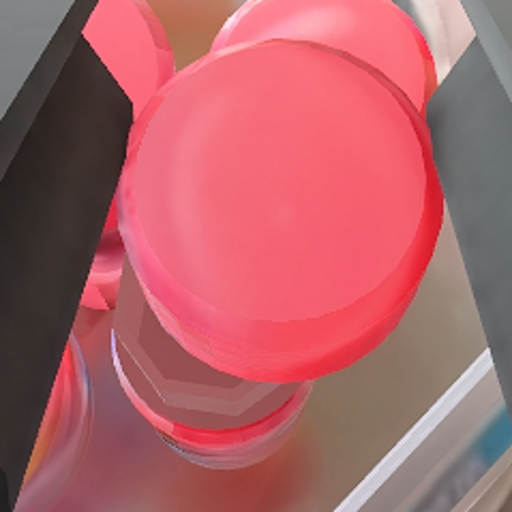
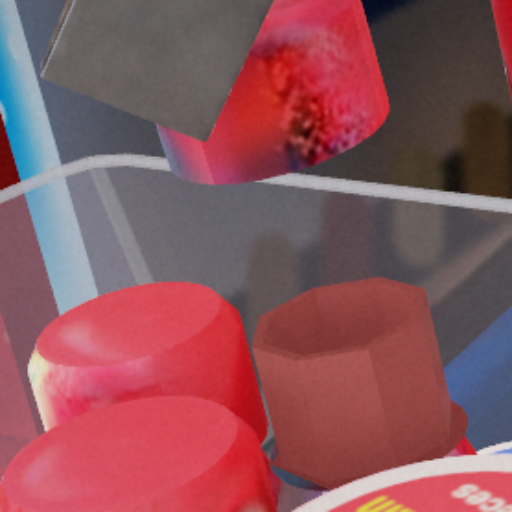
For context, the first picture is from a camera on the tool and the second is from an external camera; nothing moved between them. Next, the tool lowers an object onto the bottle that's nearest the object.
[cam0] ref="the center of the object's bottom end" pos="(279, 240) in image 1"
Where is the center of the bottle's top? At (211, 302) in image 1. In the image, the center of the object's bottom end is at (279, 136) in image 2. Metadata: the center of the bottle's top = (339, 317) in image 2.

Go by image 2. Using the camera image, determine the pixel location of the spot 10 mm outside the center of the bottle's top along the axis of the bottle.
(322, 246)
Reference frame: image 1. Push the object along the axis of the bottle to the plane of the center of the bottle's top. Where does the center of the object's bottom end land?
(275, 285)
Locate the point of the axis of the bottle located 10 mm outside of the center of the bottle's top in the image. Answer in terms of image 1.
(209, 286)
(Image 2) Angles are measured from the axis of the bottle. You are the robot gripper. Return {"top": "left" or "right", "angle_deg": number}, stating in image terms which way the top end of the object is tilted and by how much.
{"top": "left", "angle_deg": 3}
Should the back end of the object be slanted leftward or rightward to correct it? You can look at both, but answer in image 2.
It should be slanted rightward.
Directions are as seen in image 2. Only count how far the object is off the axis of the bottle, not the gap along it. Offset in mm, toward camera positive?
-7.5 mm
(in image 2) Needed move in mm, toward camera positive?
7.5 mm
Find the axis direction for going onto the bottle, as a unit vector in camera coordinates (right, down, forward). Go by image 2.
[0.20, 0.89, 0.41]
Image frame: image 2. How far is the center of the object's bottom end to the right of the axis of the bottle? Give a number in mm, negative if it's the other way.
-1.9
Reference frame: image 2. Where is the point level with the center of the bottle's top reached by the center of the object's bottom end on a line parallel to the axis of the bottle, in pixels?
(319, 299)
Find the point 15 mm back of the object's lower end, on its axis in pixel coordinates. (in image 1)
(279, 195)
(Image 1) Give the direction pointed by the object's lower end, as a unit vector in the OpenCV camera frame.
[0.02, 0.24, 0.97]
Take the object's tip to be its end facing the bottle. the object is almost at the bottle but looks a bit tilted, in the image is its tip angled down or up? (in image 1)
its tip is angled down.
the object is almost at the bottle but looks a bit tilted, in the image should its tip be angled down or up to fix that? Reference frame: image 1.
its tip should be angled up.
